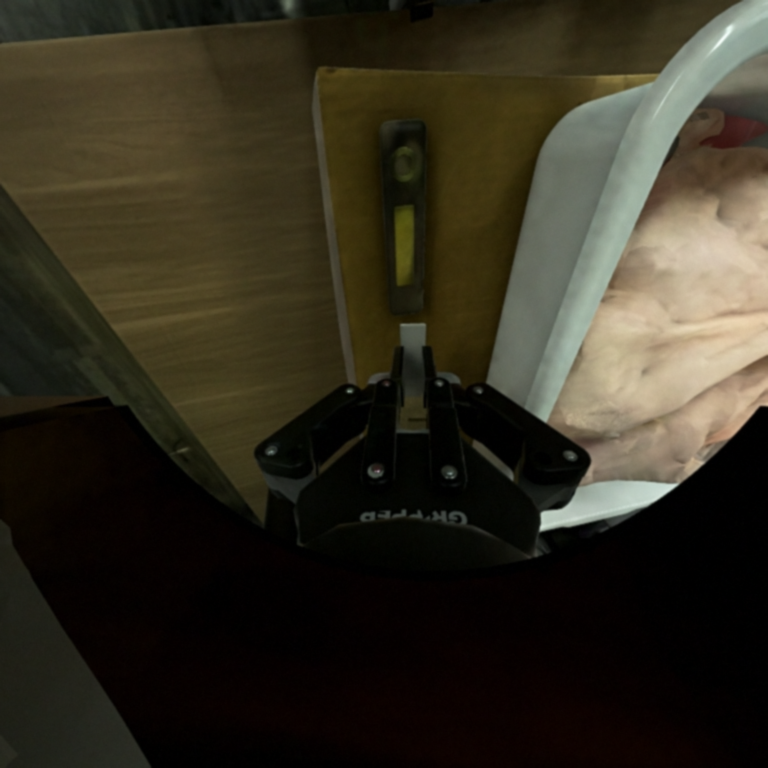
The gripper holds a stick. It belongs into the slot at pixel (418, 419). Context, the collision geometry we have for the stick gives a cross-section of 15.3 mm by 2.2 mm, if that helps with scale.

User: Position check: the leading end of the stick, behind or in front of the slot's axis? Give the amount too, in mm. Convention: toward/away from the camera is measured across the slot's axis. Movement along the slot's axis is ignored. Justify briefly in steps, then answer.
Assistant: Leading end at (413, 396), slot at (418, 419)
Gap along the axis ≈ 21.7 mm
Pushed straight in, it lands at (413, 417)
Its miss has a component of 2.3 px away from the viewer
Scale that way ≈ 0.97 px/mm
Offset = 2.3 / 0.97 = 2.4 mm
Answer: 2.4 mm behind

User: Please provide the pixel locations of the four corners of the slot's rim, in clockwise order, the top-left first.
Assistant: (407, 418), (429, 418), (429, 421), (407, 421)

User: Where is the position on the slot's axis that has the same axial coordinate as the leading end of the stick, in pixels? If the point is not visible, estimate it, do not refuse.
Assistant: (419, 398)

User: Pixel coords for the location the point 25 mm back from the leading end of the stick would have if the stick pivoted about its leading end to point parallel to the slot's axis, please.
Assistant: (413, 368)
